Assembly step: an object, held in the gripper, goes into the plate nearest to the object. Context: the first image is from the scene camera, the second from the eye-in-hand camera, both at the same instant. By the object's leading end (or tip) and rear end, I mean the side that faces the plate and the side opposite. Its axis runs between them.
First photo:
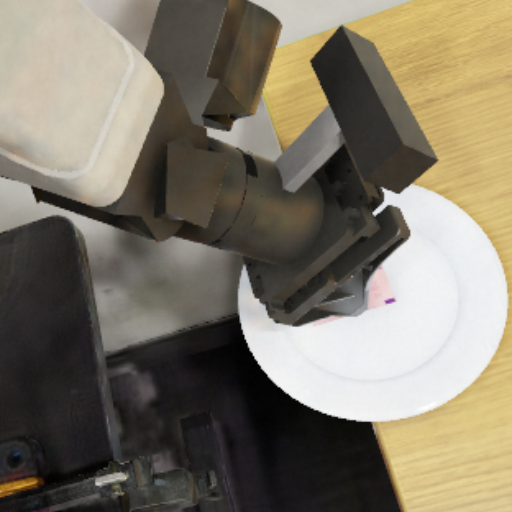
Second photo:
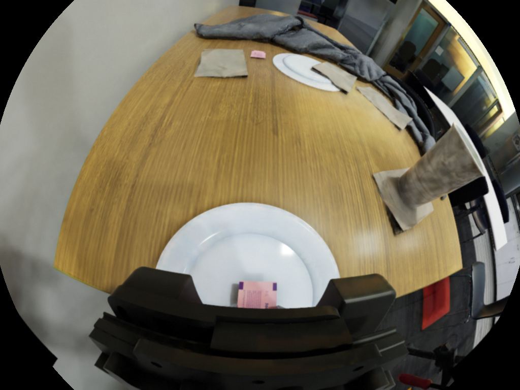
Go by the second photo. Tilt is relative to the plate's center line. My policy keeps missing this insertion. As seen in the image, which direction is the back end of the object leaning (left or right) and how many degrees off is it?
Left, 9 degrees
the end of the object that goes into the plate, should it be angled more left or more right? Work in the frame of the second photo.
left
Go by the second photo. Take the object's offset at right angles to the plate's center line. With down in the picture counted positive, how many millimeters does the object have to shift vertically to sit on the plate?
-15 mm
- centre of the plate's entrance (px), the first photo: (366, 290)
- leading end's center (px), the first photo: (347, 295)
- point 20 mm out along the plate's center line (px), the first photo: (366, 280)
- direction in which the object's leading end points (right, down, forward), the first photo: [0.30, 0.52, 0.80]
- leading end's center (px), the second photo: (256, 314)
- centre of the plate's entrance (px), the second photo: (253, 297)
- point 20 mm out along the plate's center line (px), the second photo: (256, 300)
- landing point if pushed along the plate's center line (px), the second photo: (255, 312)
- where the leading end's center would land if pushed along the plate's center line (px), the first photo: (347, 299)
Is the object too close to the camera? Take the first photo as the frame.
Yes.
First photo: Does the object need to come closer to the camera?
No.
